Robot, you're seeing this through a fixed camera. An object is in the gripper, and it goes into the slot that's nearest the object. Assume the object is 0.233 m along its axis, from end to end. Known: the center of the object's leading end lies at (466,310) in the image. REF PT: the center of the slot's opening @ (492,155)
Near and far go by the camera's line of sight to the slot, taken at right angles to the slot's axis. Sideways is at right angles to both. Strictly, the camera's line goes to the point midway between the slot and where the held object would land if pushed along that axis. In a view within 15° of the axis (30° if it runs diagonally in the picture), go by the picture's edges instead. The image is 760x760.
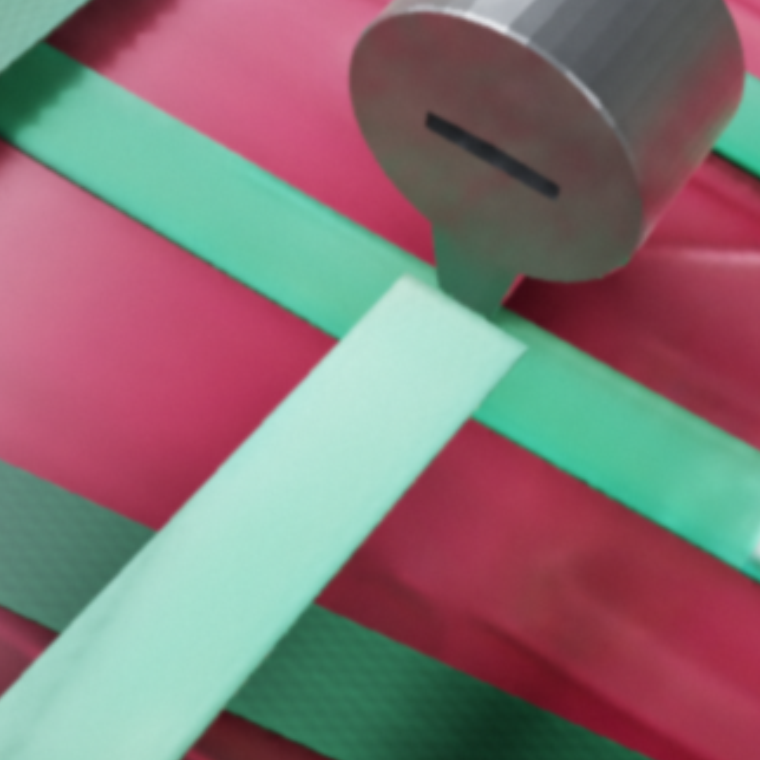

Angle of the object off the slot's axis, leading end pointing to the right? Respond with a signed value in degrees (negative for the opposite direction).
3
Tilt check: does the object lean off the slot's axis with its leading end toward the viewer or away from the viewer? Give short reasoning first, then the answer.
If it were straight, the object would be seen about 59° from end-on
It's seen about 55° from end-on
Its rear end leans 59 - 55 = 4° toward the viewer, so its leading end points away from the viewer
Final answer: away
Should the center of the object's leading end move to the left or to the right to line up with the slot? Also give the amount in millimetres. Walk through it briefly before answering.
Leading end at (466,310), slot at (492,155)
Gap along the axis ≈ 21.8 mm
Pushed straight in, it lands at (566,186)
Its miss has a component of 76.9 px to the right
Scale that way ≈ 8.54 px/mm
Offset = 76.9 / 8.54 = 9.0 mm
Final answer: left, 9.0 mm
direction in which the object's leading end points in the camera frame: [0.44, -0.61, 0.66]
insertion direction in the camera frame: [0.44, -0.67, 0.60]
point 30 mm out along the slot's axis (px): (344,326)
